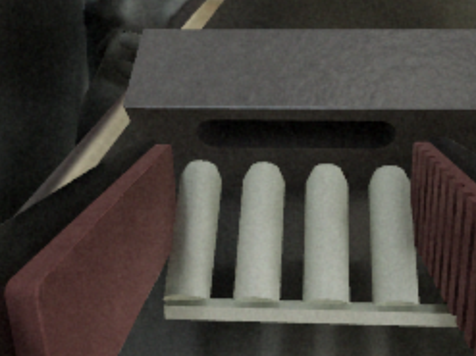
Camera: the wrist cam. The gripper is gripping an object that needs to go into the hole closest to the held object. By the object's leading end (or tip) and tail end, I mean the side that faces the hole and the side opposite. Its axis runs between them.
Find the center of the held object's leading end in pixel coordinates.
[295, 169]

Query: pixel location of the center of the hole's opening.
[295, 134]

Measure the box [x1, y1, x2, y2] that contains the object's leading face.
[181, 158, 409, 180]

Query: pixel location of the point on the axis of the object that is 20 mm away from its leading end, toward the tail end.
[292, 261]

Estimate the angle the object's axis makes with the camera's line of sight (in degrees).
62.9

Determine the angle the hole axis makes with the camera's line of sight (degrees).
52.7

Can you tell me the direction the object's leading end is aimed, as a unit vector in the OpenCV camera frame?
[0.03, -0.90, 0.43]

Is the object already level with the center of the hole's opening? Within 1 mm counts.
No

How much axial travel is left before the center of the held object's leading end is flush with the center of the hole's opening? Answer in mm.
20.0 mm

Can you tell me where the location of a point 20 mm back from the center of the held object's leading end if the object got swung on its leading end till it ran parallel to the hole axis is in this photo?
[292, 257]

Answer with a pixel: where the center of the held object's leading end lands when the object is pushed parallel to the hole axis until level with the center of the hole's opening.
[298, 97]

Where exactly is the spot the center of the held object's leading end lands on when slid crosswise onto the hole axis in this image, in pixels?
[293, 203]

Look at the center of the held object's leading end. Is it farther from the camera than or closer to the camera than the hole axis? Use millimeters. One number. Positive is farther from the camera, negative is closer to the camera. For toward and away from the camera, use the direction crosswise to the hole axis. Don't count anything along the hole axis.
-14.2

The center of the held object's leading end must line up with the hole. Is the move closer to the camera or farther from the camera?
Farther

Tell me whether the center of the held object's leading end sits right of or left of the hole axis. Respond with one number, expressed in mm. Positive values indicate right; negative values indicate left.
0.3

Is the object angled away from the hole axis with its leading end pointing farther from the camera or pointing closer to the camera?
Closer

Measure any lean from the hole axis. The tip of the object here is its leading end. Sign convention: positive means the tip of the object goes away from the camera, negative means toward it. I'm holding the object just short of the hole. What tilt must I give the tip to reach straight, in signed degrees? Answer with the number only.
6.4

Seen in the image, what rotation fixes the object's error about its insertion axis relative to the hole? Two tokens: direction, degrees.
anticlockwise 1.8
